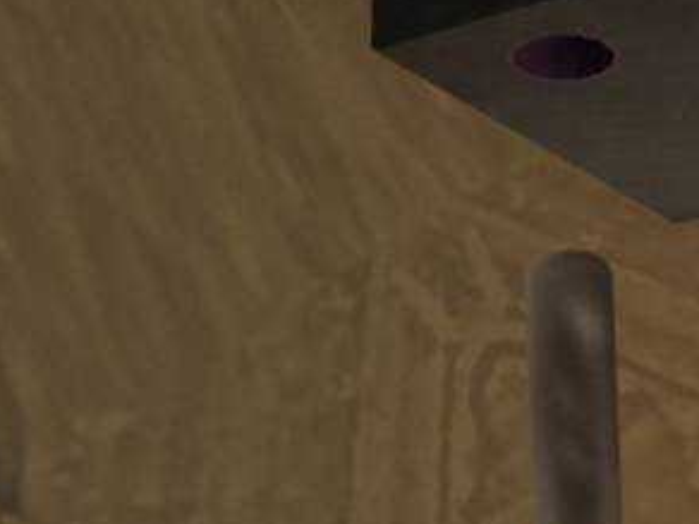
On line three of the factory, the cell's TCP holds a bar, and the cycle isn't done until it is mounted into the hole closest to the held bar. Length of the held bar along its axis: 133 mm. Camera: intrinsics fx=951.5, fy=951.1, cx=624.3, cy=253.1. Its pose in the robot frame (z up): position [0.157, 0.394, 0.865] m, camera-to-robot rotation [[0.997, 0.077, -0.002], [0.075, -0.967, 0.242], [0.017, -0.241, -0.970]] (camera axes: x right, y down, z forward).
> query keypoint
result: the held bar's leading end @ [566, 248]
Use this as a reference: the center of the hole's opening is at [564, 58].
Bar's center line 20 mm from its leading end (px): [574, 396]
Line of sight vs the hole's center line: 64°
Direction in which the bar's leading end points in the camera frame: [-0.05, -1.00, 0.03]
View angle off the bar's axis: 88°
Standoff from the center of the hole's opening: 0.027 m
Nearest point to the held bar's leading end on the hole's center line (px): [570, 244]
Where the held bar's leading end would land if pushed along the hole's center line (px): [560, 66]

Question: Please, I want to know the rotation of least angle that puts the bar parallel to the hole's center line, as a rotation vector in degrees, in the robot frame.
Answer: [-12, -1, -1]

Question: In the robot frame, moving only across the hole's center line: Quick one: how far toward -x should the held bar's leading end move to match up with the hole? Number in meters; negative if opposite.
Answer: -0.001

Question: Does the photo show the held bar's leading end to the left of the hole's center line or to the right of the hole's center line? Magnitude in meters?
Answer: Left, 0.001 m

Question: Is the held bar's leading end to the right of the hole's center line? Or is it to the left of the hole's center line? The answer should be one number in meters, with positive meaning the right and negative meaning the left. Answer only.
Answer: -0.001

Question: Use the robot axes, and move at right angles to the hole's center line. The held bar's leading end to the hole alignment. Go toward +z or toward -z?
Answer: +z

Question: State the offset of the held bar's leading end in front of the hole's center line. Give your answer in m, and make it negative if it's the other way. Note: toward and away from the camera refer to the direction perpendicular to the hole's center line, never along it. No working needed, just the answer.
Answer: -0.002

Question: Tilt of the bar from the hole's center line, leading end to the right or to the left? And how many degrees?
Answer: Left, 1°

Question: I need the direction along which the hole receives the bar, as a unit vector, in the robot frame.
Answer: [-0.12, 0.99, 0.00]

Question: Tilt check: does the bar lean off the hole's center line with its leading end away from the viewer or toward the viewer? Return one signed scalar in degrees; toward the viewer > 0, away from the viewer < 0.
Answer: 12

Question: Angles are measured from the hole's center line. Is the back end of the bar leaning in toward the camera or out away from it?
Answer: away
